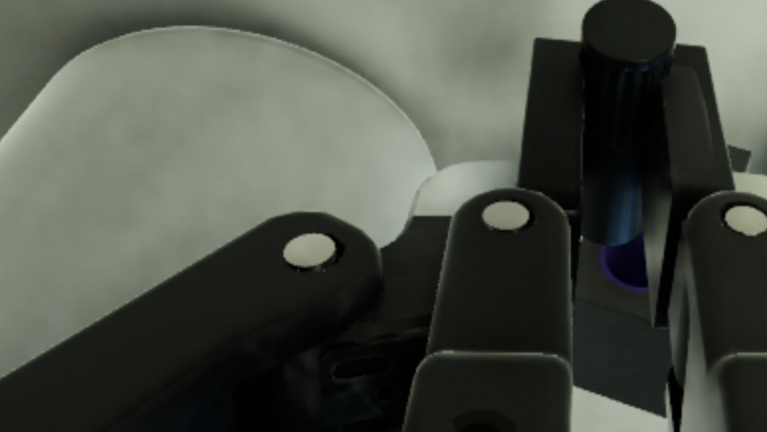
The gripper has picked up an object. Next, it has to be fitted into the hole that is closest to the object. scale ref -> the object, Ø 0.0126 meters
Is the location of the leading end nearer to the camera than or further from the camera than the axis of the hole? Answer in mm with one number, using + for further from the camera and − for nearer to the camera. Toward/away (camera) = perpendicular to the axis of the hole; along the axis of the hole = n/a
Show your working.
Leading end at [608, 213], hole at [642, 255]
Gap along the axis ≈ 16.3 mm
Pushed straight in, it lands at [607, 273]
Its miss has a component of 19.7 px nearer to the camera
Scale that way ≈ 4.83 px/mm
Offset = 19.7 / 4.83 = 4.1 mm
=> -4.1
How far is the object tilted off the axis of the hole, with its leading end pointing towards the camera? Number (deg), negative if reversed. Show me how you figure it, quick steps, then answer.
If it were straight, the object would be seen about 39° from end-on
It's seen about 35° from end-on
Its back end leans 39 - 35 = 4° nearer to the camera, so its leading end points further from the camera
=> -4
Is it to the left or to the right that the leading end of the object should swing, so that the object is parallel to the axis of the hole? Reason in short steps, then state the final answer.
Leading end at [608, 213]
30 mm back along its center line: [622, 87]
If it were straight, that would be at [610, 76]
The difference has a component of 12.3 px to the right
At about 7.12 px/mm, that's 12.3 / 7.12 = 1.7 mm
Its back end leans asin(1.7 / 30) = 3° that way, so its leading end points to the left
=> right
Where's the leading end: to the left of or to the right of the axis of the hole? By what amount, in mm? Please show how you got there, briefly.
Leading end at [608, 213], hole at [642, 255]
Gap along the axis ≈ 16.3 mm
Pushed straight in, it lands at [607, 273]
Its miss has a component of 34.9 px to the left
Scale that way ≈ 5.77 px/mm
Offset = 34.9 / 5.77 = 6.0 mm
=> left, 6.0 mm
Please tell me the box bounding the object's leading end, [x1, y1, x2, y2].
[569, 181, 647, 246]
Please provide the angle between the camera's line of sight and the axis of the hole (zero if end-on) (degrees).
37 degrees
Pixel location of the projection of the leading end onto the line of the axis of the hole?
[646, 194]
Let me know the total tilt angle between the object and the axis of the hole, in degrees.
5 degrees
